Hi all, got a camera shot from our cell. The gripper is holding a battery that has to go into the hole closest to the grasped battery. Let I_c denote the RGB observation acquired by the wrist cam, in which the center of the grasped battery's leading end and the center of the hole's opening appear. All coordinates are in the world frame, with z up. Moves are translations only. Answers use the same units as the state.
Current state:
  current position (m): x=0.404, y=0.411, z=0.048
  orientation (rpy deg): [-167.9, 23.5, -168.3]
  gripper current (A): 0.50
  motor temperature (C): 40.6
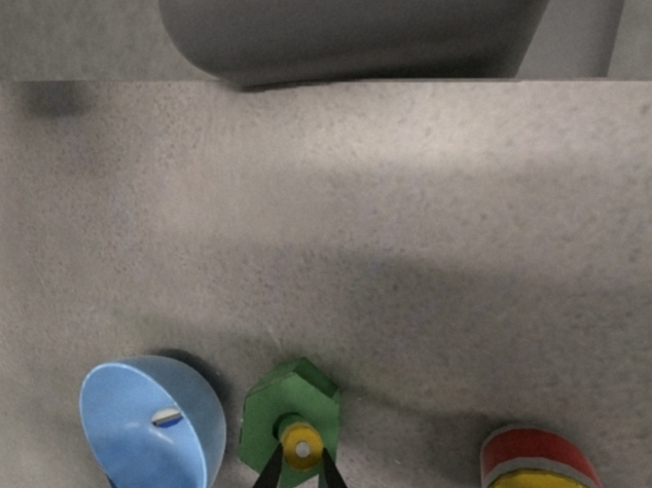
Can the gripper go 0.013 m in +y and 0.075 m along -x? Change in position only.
x=-0.075, y=0.013, z=0.000

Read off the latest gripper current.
0.50 A
